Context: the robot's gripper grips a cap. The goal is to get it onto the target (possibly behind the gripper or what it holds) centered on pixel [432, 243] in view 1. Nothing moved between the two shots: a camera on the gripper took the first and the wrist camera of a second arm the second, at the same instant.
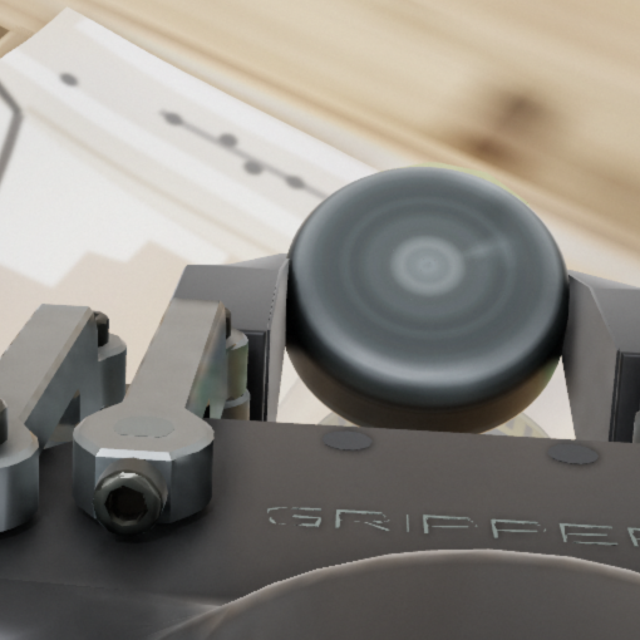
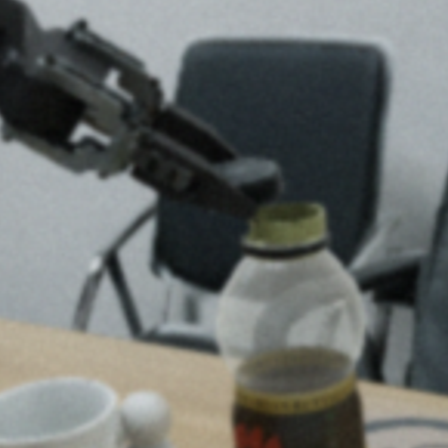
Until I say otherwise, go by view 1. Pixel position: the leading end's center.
(421, 320)
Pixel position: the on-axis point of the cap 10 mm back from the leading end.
(426, 279)
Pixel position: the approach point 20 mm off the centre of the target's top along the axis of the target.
(434, 157)
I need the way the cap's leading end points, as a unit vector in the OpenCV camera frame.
[0.00, 0.63, 0.78]
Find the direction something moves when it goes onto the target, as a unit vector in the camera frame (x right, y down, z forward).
[0.05, 0.67, 0.74]
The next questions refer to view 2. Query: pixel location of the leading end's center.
(239, 197)
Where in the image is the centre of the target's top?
(287, 213)
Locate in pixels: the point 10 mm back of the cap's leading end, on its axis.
(237, 176)
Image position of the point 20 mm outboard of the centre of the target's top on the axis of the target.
(284, 172)
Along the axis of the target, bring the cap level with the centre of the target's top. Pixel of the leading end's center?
(240, 215)
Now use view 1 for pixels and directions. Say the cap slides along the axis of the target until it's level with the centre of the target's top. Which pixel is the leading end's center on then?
(421, 355)
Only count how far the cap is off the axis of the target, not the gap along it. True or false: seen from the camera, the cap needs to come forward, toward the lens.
False
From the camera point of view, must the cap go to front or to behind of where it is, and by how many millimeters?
To behind, 21.8 mm
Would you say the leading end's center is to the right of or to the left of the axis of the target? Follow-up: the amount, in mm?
1.5 mm left
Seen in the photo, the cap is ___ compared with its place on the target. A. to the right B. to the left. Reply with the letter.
B
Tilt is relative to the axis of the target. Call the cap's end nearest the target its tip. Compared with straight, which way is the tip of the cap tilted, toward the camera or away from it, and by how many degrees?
Away from the camera, 2.8°
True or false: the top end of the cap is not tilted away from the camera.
True
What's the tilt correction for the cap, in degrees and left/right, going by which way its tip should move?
3.2° right
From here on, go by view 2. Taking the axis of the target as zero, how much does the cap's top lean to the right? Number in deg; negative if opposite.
-3.0
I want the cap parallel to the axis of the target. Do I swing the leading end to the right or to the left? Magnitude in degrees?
3.0° left
